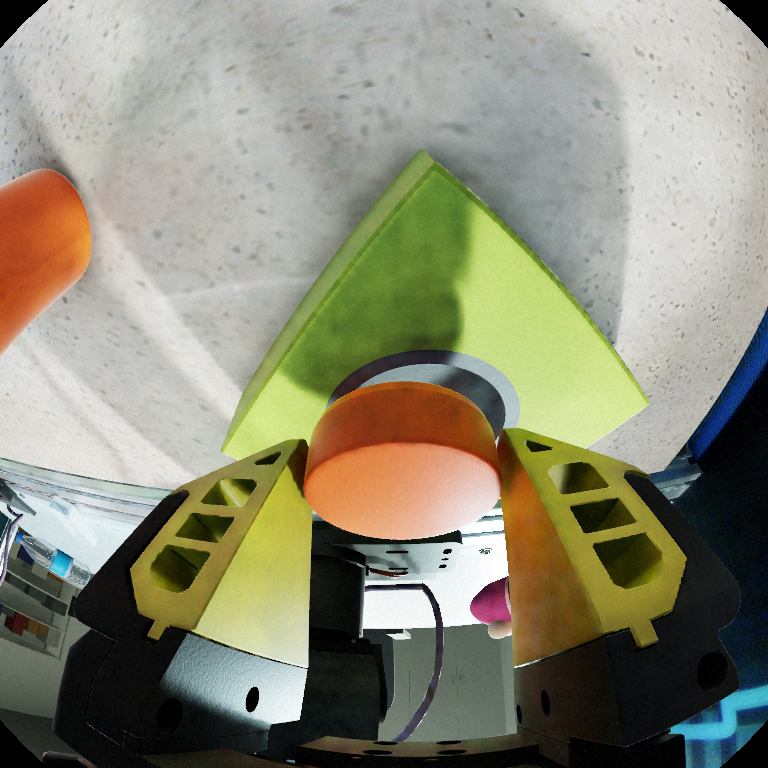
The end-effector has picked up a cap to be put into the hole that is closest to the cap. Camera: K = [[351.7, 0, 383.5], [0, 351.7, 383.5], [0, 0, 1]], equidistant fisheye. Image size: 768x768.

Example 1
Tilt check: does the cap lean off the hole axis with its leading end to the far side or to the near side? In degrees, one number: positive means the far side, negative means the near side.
+1
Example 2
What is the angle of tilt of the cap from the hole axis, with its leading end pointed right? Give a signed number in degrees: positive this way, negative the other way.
0
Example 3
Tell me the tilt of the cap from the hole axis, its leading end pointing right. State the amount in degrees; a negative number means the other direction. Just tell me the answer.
0
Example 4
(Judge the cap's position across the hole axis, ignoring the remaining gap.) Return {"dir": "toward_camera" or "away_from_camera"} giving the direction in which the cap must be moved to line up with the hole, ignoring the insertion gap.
{"dir": "away_from_camera"}
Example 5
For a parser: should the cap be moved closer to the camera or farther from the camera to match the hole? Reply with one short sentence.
It should be moved farther from the camera.
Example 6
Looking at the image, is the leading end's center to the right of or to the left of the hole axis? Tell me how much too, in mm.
left, 6.5 mm
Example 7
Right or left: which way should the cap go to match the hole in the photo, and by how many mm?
Right, 6.5 mm
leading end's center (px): [402, 446]
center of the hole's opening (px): [423, 428]
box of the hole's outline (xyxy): [339, 364, 505, 473]
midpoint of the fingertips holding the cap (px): [401, 448]
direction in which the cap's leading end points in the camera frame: [0.02, -0.67, 0.74]
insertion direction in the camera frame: [0.01, -0.68, 0.73]
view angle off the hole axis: 51°
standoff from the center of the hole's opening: 9.7 mm
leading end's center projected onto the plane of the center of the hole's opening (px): [401, 420]
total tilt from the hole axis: 1°
